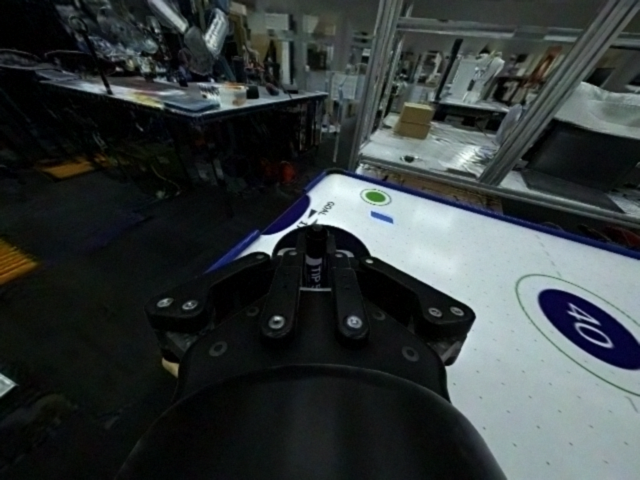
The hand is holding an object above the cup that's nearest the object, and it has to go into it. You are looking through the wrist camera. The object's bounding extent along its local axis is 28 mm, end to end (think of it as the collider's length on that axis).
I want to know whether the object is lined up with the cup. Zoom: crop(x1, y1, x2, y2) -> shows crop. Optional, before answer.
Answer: crop(180, 150, 420, 390)
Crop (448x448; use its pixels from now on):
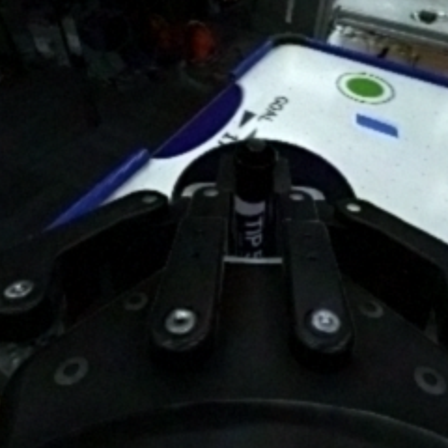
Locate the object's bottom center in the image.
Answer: (252, 191)
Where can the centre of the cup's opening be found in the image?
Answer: (266, 198)
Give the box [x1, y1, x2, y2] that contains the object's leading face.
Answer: [235, 178, 270, 204]
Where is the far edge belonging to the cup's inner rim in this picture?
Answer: (272, 140)
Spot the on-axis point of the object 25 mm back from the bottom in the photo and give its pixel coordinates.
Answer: (255, 149)
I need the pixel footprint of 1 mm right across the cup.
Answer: 2.1
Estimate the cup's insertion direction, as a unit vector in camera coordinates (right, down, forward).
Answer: [-0.08, 0.71, 0.70]
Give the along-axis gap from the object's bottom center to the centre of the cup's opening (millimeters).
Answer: 4.7 mm
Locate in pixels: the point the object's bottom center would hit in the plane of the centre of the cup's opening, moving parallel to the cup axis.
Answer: (252, 197)
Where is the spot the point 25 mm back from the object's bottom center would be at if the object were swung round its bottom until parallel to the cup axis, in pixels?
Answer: (256, 150)
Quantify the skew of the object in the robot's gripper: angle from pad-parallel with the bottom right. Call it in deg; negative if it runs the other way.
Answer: -0.5
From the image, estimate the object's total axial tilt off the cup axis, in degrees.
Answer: 1.4°
